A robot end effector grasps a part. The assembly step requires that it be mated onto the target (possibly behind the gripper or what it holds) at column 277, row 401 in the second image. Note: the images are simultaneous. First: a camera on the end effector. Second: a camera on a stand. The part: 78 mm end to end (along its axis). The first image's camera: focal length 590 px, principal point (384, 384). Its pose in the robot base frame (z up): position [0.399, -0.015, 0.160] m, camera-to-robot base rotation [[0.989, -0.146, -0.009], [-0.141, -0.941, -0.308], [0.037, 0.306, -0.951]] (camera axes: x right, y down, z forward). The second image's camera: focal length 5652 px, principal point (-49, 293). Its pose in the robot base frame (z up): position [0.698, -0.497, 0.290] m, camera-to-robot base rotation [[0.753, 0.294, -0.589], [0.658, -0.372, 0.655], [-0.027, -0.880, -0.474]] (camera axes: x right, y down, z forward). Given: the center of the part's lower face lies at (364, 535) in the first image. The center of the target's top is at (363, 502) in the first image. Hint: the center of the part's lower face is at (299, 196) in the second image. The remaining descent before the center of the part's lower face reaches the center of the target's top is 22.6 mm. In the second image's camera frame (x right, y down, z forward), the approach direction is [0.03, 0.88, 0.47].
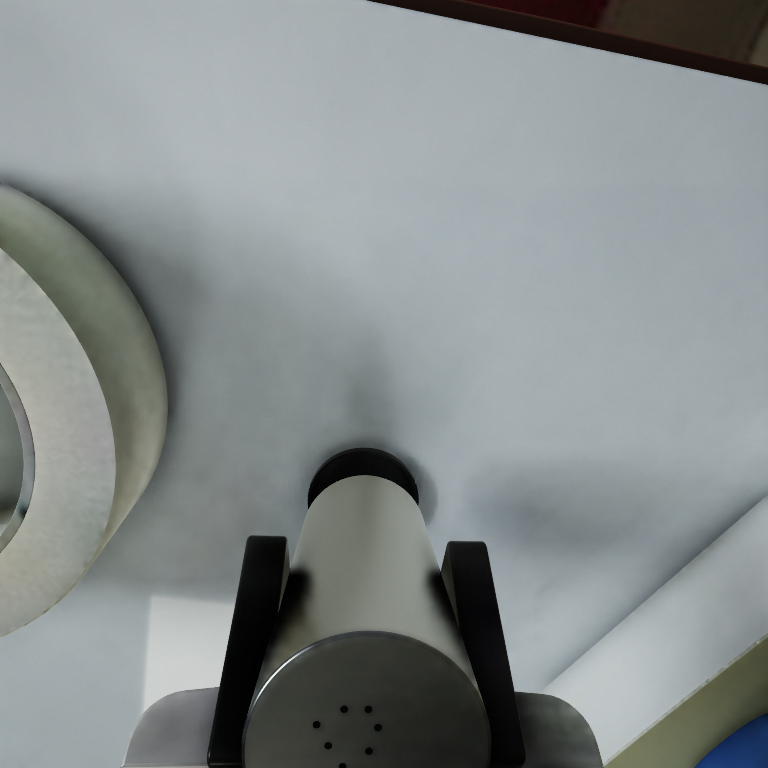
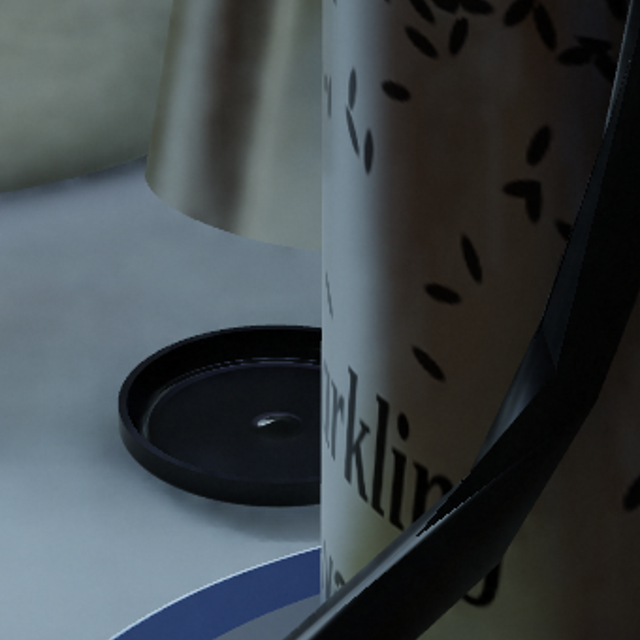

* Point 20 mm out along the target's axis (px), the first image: (363, 539)
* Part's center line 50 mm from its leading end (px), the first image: (365, 637)
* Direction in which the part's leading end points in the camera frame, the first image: [-0.04, -0.10, 0.99]
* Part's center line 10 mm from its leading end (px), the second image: (315, 103)
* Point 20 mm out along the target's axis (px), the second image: (277, 228)
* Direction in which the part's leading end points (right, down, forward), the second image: [-0.14, 0.93, 0.34]
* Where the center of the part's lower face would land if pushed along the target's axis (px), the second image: (299, 392)
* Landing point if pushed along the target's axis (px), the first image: (363, 493)
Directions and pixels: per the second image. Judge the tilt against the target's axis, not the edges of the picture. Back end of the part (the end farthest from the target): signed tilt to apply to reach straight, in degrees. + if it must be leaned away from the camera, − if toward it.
-8°
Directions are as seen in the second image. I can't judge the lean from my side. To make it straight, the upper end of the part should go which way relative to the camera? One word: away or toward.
toward
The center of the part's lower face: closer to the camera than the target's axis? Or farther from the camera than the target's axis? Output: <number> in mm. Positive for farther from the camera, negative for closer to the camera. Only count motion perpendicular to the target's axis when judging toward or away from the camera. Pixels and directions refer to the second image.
1.9
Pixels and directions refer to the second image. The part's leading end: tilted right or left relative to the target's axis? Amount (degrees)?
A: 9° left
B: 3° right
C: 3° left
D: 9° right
A
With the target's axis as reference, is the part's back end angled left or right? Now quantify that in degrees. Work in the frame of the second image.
Right, 9°
